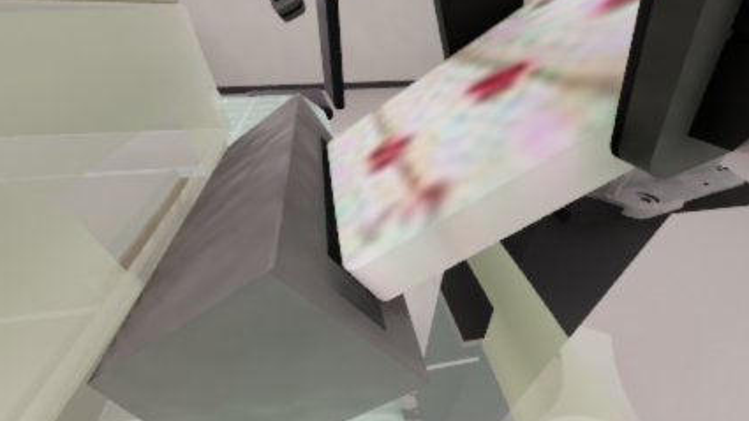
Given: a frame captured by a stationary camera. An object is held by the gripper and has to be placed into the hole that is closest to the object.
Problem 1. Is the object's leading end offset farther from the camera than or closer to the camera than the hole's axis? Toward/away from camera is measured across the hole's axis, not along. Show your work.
Leading end at (345, 206), hole at (341, 197)
Gap along the axis ≈ 1.4 mm
Pushed straight in, it lands at (340, 209)
Its miss has a component of 7.2 px closer to the camera
Scale that way ≈ 0.97 px/mm
Offset = 7.2 / 0.97 = 7.4 mm
Answer: Closer
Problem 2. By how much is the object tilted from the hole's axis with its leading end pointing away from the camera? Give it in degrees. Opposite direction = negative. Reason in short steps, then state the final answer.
Leading end at (345, 206)
50 mm back along its center line: (529, 89)
If it were straight, that would be at (531, 88)
The difference has a component of 2.2 px farther from the camera
At about 2.21 px/mm, that's 2.2 / 2.21 = 1.0 mm
Its tail end leans asin(1.0 / 50) = 1° that way, so its leading end points closer to the camera
Answer: -1
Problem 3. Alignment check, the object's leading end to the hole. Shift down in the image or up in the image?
Up
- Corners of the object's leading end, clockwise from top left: (324, 145), (346, 173), (378, 305), (343, 273)
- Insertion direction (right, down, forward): [-0.85, 0.49, 0.21]
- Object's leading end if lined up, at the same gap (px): (346, 195)
